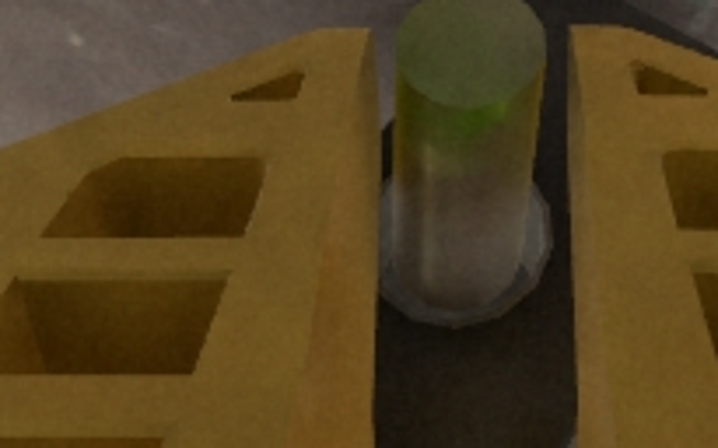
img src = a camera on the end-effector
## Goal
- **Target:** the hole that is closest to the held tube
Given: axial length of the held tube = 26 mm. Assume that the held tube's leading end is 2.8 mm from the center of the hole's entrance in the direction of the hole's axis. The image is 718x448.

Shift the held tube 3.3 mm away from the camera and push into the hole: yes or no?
Yes. It's already straight, so go ahead.
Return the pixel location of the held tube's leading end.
(457, 247)
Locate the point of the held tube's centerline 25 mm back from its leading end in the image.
(467, 57)
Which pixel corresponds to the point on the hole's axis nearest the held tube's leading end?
(457, 213)
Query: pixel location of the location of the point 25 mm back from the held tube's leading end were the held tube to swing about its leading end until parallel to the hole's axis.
(464, 57)
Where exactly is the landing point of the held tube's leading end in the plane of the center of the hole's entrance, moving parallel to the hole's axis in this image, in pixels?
(456, 265)
